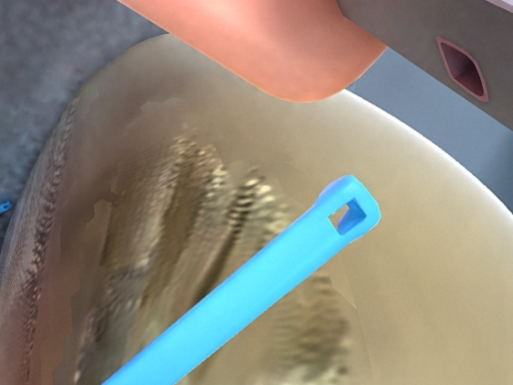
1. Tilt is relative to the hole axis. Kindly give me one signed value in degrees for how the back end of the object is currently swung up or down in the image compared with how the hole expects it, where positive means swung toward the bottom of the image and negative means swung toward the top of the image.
+3°
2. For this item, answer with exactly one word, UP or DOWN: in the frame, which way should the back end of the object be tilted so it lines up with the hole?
UP
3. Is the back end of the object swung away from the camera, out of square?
No
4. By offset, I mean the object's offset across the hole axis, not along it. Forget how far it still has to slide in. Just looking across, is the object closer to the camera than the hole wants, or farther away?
closer
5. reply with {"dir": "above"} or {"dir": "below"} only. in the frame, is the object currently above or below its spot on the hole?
{"dir": "below"}
